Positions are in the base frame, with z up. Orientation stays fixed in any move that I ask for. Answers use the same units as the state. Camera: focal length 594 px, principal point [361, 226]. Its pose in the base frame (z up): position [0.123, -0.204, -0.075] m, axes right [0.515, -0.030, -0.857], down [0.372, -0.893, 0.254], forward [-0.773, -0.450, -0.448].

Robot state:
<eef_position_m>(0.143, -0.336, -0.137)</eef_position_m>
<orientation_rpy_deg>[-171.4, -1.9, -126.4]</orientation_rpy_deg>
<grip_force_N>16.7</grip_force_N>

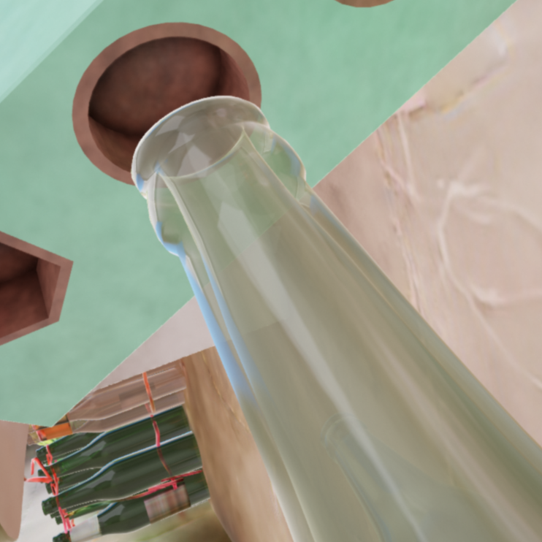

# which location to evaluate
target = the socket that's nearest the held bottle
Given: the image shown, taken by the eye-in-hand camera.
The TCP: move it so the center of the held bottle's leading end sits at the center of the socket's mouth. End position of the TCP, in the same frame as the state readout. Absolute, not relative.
(0.131, -0.333, -0.137)
